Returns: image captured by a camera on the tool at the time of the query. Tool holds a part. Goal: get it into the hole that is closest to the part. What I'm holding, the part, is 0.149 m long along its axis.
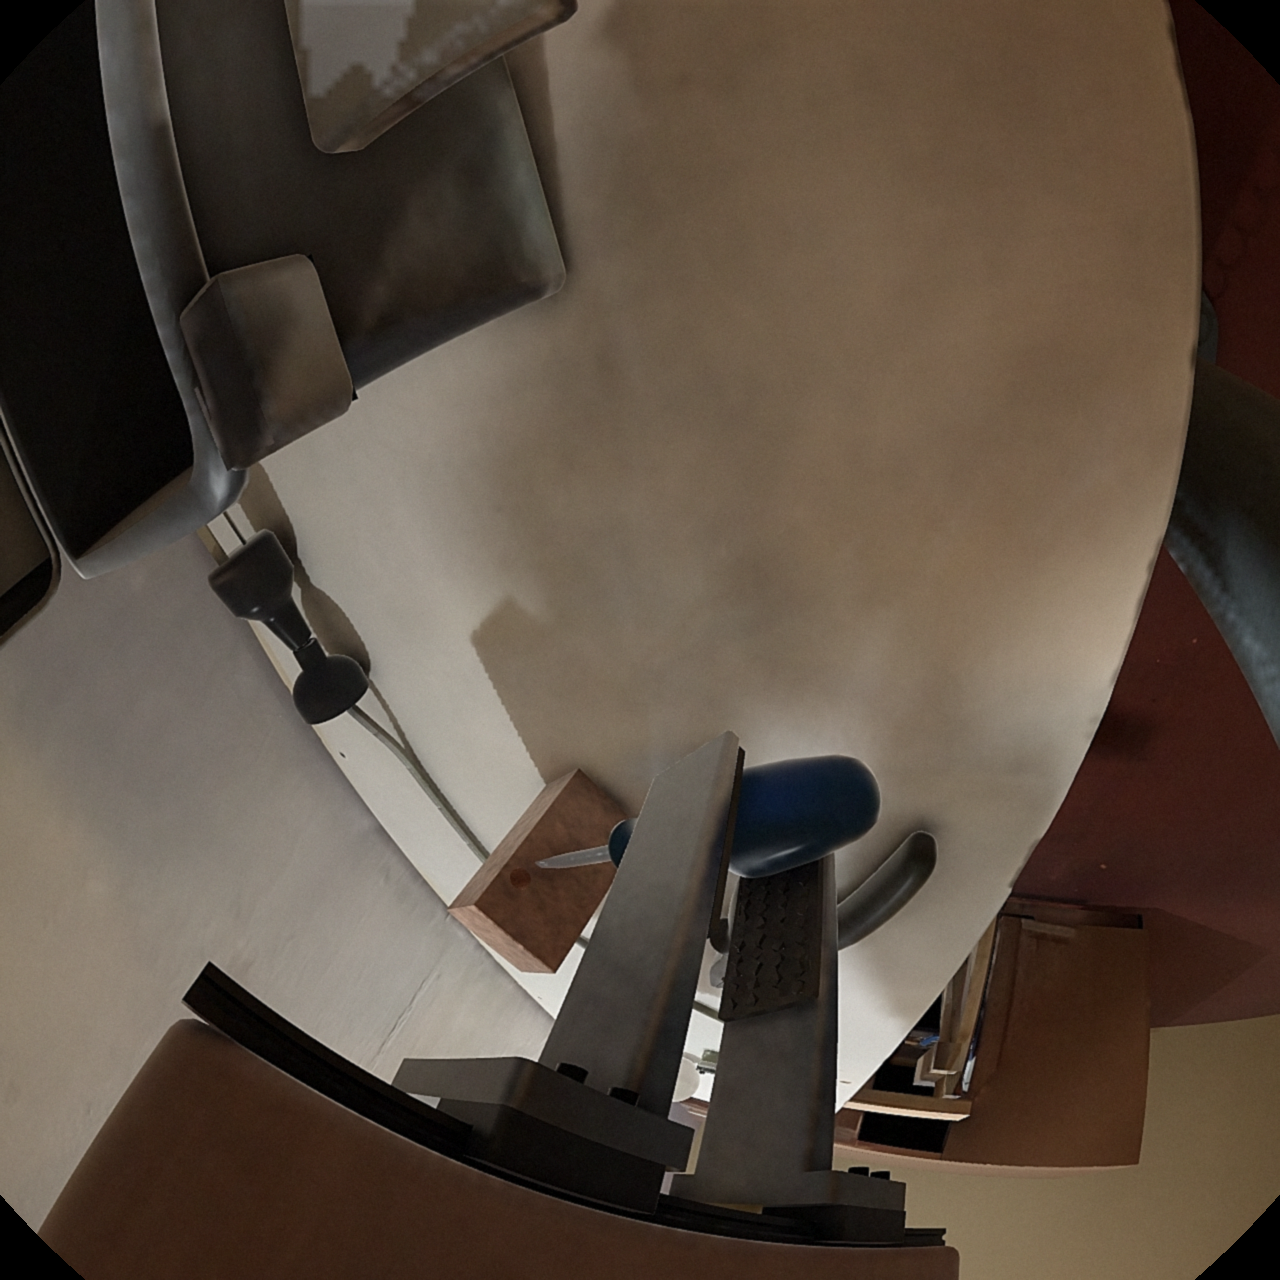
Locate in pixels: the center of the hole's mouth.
[520, 878]
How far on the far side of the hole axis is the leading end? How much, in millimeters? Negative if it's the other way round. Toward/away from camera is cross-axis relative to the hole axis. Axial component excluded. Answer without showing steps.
9.0
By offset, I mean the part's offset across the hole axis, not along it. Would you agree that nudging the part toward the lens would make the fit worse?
No
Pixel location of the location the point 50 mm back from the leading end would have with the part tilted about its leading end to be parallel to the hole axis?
[609, 843]
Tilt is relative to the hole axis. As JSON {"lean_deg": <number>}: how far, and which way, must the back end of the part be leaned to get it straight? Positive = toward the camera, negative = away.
{"lean_deg": -3}
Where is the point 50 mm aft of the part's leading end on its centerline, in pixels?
[605, 853]
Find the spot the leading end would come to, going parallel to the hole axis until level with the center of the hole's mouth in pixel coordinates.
[537, 865]
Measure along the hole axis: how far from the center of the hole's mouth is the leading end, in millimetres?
1.1 mm
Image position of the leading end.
[538, 865]
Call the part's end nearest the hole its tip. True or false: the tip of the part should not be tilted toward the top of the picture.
True
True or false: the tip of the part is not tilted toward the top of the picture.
False
